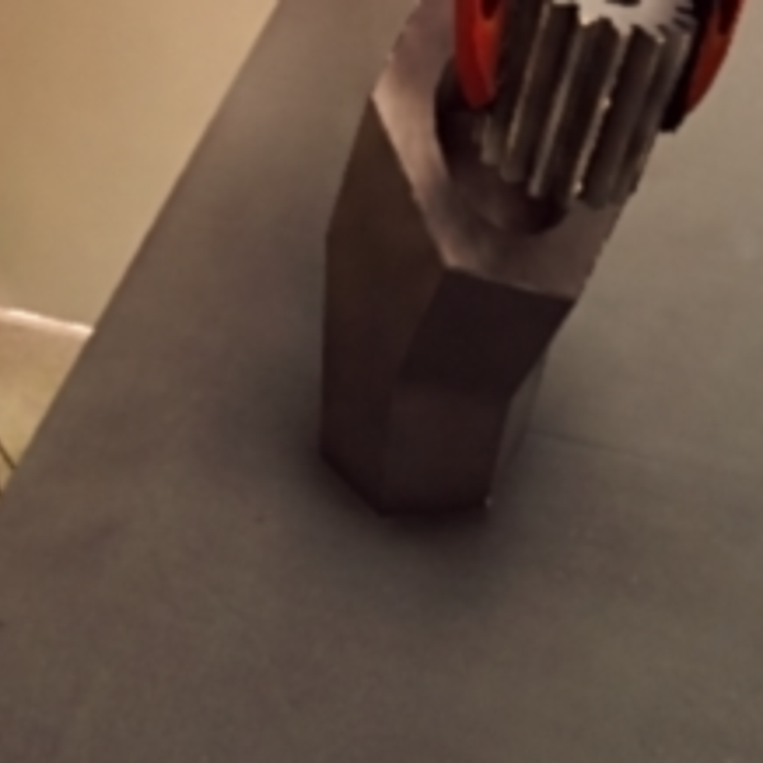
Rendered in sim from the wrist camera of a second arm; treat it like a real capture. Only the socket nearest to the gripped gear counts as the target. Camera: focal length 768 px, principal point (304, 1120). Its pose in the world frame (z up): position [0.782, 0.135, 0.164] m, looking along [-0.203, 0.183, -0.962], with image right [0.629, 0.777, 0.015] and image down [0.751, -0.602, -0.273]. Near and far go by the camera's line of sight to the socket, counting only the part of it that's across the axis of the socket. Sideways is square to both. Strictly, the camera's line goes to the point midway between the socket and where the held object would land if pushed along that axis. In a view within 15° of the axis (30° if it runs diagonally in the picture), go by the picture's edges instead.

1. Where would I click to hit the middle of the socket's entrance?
(510, 139)
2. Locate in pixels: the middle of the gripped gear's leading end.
(554, 162)
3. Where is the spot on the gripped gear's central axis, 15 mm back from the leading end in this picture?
(584, 64)
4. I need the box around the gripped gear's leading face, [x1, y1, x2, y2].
[471, 114, 634, 212]
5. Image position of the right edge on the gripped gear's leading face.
(634, 195)
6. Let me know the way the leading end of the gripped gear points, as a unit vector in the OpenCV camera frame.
[-0.15, 0.33, 0.93]
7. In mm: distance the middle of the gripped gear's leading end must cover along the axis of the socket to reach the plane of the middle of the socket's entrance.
11.8 mm
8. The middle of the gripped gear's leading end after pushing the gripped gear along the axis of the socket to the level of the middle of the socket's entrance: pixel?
(527, 212)
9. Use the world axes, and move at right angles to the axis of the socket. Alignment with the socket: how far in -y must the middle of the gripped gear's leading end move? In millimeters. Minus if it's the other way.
-4.8
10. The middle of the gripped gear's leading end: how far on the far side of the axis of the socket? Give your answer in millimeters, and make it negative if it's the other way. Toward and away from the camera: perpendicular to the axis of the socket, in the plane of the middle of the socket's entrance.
-11.6
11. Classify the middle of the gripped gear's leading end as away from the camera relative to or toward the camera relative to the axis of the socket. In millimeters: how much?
Toward, 11.6 mm
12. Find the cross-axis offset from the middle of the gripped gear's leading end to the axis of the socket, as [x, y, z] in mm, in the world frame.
[-14.4, 4.8, 6.9]
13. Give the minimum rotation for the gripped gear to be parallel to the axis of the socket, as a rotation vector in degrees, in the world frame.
[8, 23, -4]
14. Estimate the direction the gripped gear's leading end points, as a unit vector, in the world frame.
[-0.04, -0.15, -0.99]
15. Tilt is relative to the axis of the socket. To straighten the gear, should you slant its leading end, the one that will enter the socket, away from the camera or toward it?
away
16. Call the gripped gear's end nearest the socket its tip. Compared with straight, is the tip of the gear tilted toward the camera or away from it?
The tip is tilted 19° toward the camera.
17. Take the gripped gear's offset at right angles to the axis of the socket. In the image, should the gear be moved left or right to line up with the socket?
Left
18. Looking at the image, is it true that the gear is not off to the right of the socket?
No
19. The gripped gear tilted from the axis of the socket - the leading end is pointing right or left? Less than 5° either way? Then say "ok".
Right
